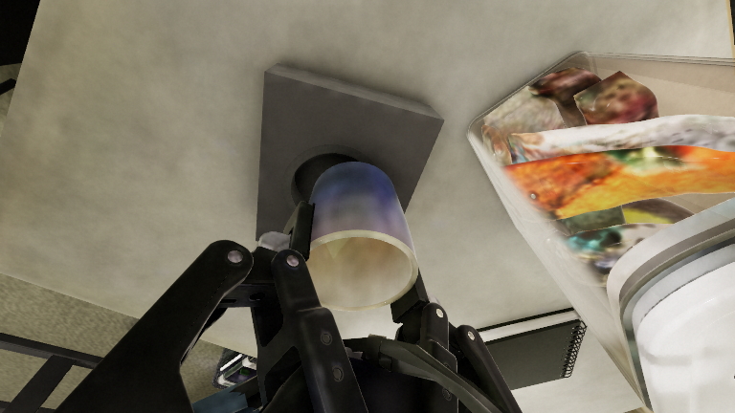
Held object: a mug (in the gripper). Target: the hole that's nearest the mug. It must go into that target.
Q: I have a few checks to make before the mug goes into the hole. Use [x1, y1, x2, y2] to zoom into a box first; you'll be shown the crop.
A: [240, 110, 450, 320]
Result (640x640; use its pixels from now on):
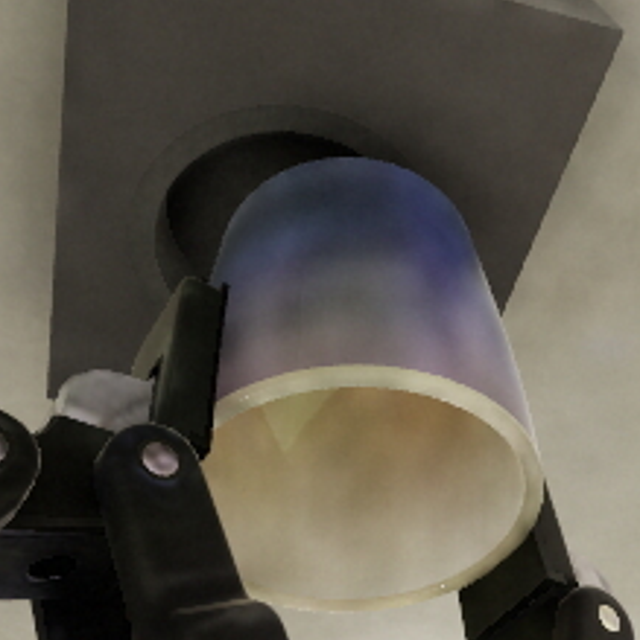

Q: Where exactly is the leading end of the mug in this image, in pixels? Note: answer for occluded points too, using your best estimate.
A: [347, 260]

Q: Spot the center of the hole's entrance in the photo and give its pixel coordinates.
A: [286, 251]

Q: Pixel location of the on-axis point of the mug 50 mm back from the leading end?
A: [351, 432]

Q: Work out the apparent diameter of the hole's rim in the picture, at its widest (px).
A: 260 px

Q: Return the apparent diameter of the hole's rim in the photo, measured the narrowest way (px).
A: 218 px

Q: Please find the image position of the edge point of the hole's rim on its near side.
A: [283, 131]

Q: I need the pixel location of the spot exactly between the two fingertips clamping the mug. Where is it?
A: [344, 371]

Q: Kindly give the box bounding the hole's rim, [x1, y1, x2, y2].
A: [155, 131, 413, 350]

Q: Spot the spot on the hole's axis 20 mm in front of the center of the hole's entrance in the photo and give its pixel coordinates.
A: [283, 301]

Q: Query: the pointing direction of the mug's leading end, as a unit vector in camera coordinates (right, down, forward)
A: [-0.05, -0.63, 0.78]

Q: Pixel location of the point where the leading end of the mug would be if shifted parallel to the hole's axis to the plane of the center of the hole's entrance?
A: [346, 240]

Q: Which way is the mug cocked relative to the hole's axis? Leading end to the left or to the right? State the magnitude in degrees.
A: Right, 1 degree

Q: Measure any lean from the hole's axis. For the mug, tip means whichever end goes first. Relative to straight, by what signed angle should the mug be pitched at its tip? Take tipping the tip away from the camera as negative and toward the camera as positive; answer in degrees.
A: -4°

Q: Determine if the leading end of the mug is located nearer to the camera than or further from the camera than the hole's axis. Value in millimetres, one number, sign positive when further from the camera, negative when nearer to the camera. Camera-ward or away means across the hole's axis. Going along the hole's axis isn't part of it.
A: -2.9

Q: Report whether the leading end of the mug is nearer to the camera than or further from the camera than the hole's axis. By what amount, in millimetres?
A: Nearer, 2.9 mm
